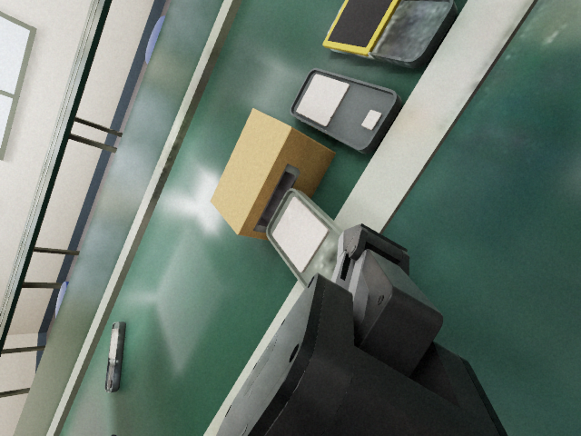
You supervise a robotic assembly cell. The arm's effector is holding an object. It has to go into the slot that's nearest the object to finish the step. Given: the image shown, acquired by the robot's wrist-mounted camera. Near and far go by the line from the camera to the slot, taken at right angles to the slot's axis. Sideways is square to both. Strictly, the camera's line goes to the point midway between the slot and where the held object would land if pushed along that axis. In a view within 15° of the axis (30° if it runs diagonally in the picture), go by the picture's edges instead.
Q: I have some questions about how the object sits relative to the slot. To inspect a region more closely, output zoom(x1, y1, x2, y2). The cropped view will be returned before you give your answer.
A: zoom(250, 130, 400, 280)
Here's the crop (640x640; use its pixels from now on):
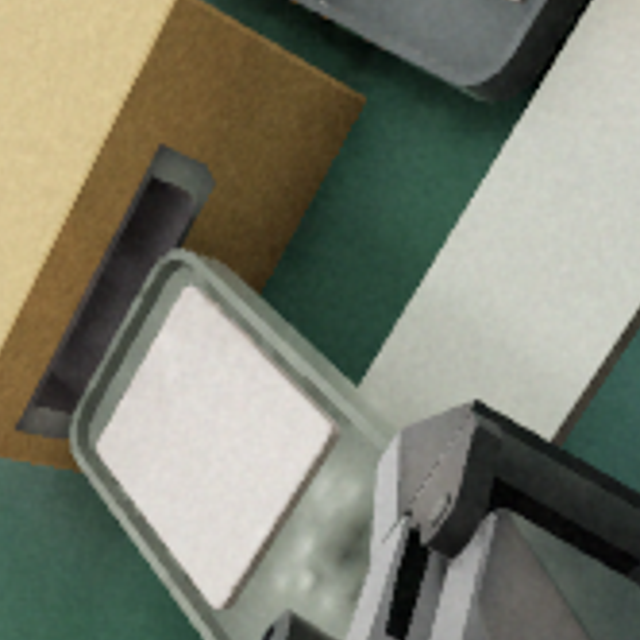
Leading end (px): [134, 344]
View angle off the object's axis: 43°
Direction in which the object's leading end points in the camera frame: [-0.48, -0.53, 0.70]
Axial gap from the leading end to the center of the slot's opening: 2 mm
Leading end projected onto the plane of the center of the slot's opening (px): [130, 340]
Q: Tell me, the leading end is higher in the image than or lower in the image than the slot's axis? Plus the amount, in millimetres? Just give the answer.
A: 4 mm lower
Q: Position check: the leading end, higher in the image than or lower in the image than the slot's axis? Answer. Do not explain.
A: Lower
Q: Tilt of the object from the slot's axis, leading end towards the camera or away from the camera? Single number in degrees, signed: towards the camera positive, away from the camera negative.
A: -1
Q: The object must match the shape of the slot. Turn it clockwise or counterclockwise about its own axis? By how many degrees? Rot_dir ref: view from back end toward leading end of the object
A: 2° clockwise
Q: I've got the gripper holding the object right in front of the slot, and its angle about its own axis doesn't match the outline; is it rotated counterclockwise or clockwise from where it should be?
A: It's rotated 2° counterclockwise from where it should be.
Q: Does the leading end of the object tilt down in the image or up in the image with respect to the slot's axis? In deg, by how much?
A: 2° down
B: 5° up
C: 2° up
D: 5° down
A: B
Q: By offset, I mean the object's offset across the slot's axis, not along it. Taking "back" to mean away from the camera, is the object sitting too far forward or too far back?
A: too far back
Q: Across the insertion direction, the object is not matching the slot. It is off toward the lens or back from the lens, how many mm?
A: Back from the lens, 10 mm.
